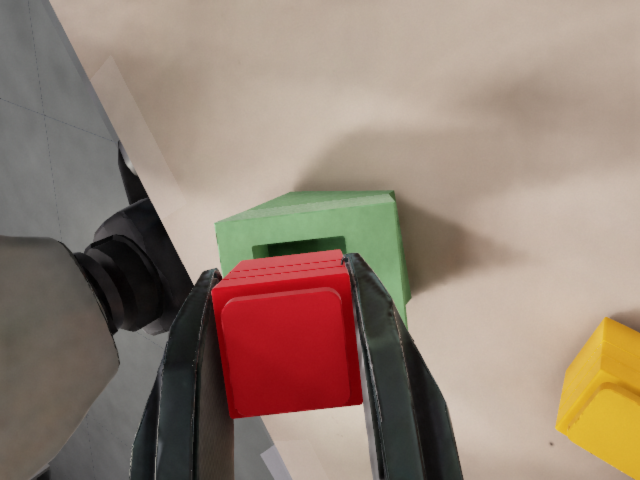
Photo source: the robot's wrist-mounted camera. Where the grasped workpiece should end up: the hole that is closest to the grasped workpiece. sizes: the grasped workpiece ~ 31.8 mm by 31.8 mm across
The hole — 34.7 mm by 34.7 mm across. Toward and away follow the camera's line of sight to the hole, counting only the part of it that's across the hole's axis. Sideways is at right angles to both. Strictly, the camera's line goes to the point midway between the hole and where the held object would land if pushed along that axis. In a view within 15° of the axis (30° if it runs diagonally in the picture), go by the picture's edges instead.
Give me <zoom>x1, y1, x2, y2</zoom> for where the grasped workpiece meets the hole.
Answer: <zoom>180, 160, 420, 400</zoom>
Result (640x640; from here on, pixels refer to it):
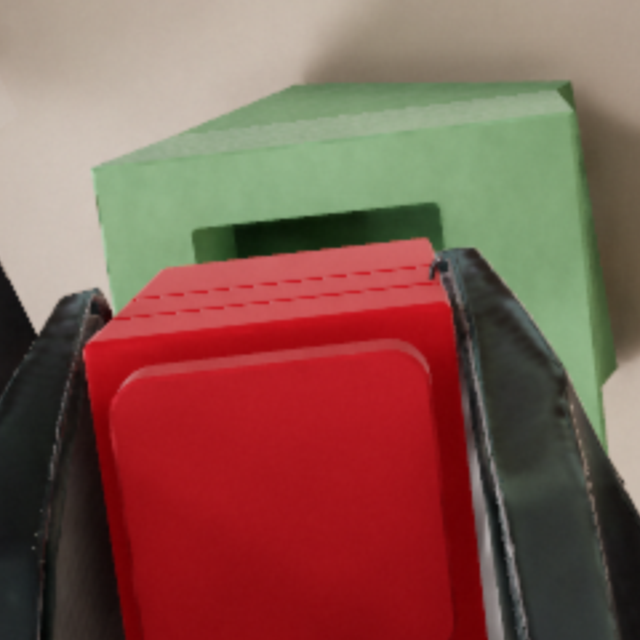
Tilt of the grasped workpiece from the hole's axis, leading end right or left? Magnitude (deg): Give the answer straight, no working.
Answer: Left, 4°
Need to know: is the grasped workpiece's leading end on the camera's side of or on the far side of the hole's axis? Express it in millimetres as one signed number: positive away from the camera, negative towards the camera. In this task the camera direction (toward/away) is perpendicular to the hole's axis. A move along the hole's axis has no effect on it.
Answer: -1.8
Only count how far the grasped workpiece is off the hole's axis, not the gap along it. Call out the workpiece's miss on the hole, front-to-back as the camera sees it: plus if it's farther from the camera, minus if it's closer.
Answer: -1.8 mm
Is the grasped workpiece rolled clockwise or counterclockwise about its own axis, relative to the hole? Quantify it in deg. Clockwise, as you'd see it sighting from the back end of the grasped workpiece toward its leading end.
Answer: Clockwise, 1°
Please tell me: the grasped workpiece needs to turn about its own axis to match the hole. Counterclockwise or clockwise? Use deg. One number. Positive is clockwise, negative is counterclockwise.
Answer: -1
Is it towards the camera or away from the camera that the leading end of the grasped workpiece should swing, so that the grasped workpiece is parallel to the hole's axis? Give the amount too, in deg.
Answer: Towards, 4°
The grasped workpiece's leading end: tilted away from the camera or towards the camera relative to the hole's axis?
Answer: Away
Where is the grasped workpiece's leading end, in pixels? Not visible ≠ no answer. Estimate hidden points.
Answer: [310, 385]
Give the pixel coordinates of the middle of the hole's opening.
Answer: [329, 337]
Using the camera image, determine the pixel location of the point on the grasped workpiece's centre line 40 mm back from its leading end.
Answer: [287, 509]
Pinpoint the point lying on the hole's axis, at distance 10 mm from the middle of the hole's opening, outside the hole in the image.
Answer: [320, 357]
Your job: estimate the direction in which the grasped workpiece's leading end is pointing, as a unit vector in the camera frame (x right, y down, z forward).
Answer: [0.00, -0.12, 0.99]
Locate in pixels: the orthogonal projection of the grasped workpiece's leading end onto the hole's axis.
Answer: [300, 396]
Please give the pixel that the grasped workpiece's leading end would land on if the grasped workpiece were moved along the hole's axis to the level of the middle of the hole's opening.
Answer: [338, 328]
